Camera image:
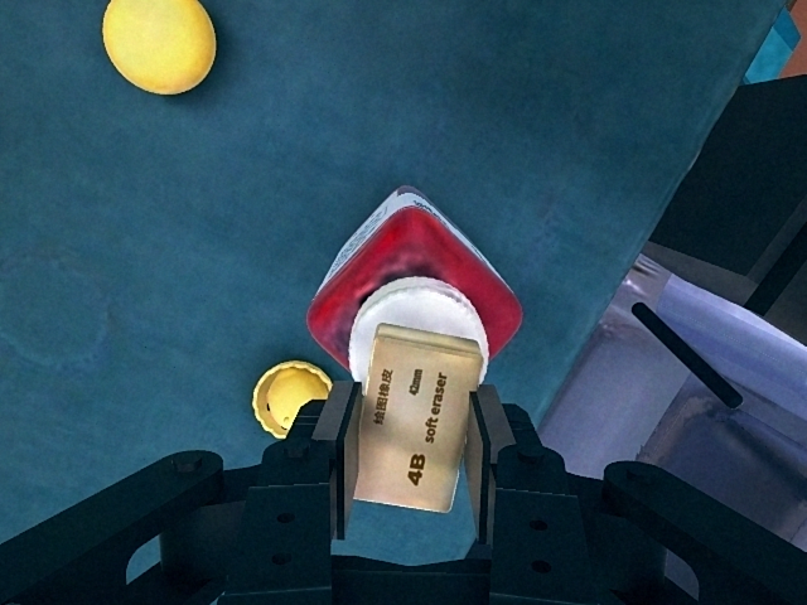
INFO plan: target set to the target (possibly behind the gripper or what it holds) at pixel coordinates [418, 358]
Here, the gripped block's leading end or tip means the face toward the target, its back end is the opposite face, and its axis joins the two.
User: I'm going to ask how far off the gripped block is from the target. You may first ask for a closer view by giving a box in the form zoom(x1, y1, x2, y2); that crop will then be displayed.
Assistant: zoom(300, 220, 640, 560)
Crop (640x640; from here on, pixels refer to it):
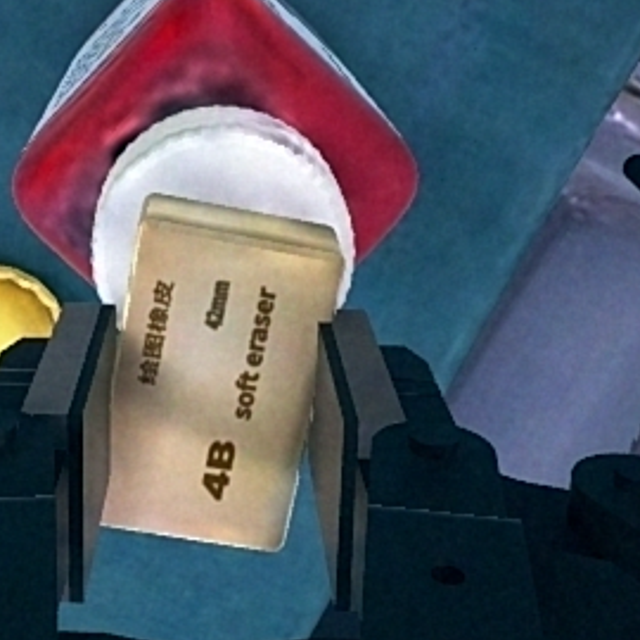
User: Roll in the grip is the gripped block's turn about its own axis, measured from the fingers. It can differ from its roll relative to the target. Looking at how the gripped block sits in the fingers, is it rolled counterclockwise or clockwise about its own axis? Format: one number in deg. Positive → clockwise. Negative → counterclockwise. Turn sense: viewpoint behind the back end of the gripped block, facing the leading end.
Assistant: 9
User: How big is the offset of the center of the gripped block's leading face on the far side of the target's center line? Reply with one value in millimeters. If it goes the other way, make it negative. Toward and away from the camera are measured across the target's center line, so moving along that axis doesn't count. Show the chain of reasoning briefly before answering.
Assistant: Leading end at (213, 355), target at (223, 259)
Gap along the axis ≈ 12.8 mm
Pushed straight on, it lands at (211, 320)
Its miss has a component of 59.7 px farther from the camera
Scale that way ≈ 6.33 px/mm
Offset = 59.7 / 6.33 = 9.4 mm
So: 9.4
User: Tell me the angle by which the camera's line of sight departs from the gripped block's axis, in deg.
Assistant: 24
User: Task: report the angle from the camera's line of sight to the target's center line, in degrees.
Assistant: 19
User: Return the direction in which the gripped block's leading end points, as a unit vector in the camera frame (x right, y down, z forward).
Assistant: [0.02, -0.24, 0.97]
